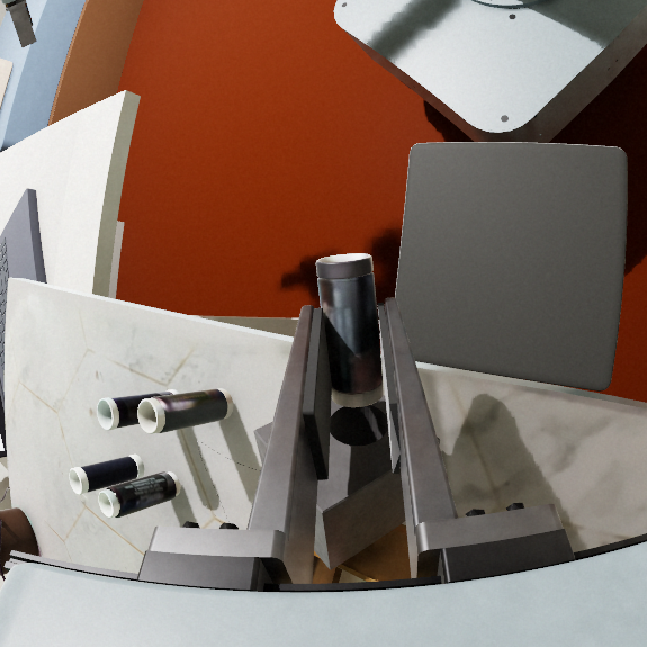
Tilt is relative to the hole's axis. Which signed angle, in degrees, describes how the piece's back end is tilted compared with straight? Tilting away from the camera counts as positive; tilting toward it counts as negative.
+16°
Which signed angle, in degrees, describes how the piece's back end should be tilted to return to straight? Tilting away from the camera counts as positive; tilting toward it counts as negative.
-16°
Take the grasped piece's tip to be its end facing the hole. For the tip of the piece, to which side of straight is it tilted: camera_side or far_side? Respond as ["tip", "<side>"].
["tip", "camera_side"]
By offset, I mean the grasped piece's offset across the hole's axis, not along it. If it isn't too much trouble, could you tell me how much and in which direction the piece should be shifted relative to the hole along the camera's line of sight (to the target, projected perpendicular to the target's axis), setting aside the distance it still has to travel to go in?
3 mm toward the camera
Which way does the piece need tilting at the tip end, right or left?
Left
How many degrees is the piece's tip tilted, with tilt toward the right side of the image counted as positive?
3°
